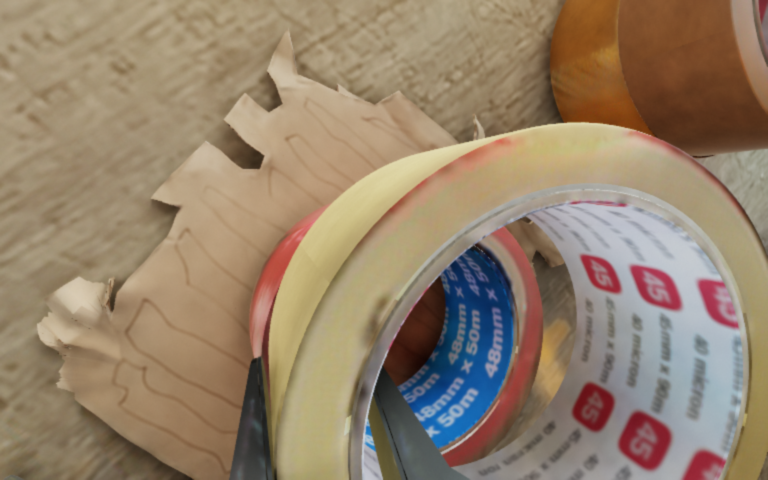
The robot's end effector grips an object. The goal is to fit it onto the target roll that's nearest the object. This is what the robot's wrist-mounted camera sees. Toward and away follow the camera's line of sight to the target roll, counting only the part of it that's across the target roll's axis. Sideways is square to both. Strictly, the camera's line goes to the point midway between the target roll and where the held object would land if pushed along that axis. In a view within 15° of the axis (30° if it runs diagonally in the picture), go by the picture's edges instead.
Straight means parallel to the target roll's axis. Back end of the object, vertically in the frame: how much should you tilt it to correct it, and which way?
5°, up
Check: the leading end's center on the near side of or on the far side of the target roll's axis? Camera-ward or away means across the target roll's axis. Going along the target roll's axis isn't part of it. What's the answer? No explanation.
near side
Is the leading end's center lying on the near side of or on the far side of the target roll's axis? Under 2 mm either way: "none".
near side
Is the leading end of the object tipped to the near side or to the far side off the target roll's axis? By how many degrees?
far side, 3°
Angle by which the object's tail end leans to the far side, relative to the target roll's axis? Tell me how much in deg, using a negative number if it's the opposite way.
-3
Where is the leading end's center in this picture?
[459, 336]
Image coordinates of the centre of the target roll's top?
[421, 346]
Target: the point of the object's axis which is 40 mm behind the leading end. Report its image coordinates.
[557, 408]
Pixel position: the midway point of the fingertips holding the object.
[307, 347]
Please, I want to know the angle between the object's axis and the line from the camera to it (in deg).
32°
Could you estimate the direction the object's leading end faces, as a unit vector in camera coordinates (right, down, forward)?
[-0.28, -0.11, 0.95]
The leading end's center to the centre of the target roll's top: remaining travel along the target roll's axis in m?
0.0247 m
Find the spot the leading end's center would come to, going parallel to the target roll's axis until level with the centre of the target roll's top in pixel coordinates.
[420, 315]
